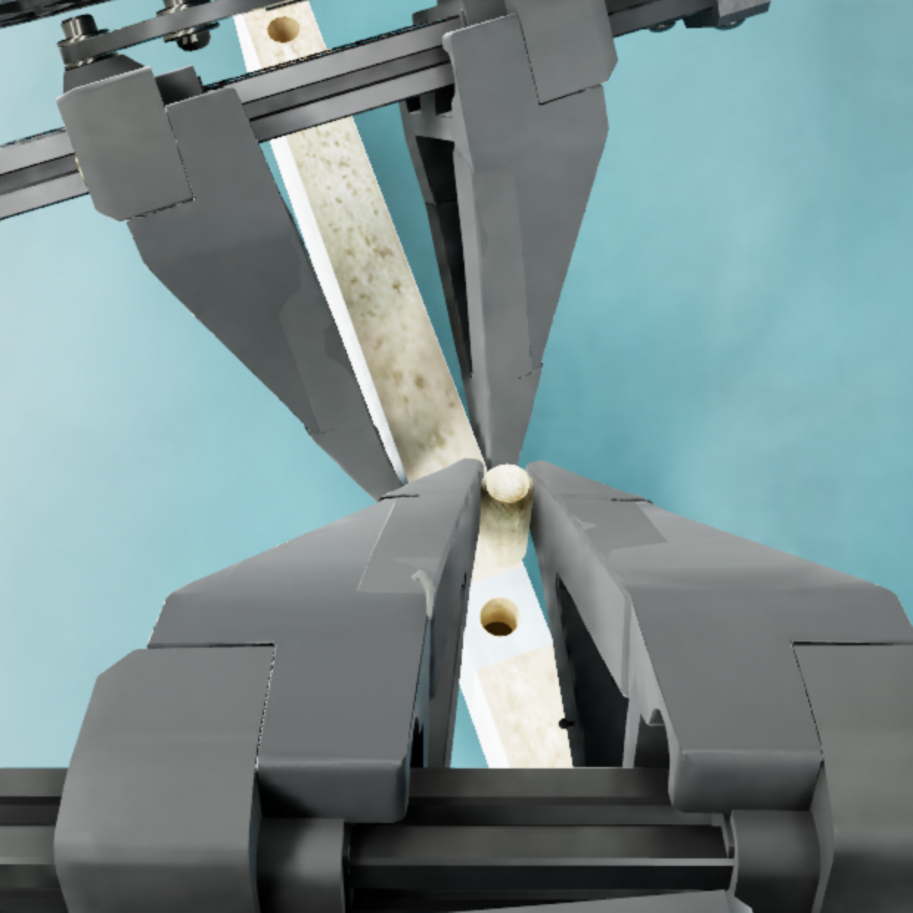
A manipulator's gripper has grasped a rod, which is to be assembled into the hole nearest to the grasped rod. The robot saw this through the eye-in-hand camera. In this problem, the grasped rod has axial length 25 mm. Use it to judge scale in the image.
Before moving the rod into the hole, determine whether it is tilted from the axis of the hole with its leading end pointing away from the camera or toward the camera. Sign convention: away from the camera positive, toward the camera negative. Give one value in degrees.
-4
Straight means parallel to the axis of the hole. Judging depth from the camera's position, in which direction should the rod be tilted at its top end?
Toward the camera's position
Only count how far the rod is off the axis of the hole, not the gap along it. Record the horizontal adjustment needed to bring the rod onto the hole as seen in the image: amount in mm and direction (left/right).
0.7 mm right
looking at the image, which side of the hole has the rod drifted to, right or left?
left
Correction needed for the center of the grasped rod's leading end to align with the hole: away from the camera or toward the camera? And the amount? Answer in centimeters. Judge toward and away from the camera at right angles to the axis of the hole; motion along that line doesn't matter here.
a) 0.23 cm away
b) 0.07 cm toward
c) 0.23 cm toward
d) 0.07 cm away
c
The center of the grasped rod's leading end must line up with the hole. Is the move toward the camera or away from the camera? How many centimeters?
Toward, 0.23 cm
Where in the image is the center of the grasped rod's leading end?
[502, 550]
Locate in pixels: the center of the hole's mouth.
[499, 616]
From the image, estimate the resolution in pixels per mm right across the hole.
5.1
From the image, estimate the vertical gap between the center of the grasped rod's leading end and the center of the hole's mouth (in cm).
3.24 cm
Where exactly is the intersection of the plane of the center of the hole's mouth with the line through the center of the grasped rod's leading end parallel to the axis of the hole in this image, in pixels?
[497, 605]
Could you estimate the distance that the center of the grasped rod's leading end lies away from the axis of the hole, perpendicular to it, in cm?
0.24 cm
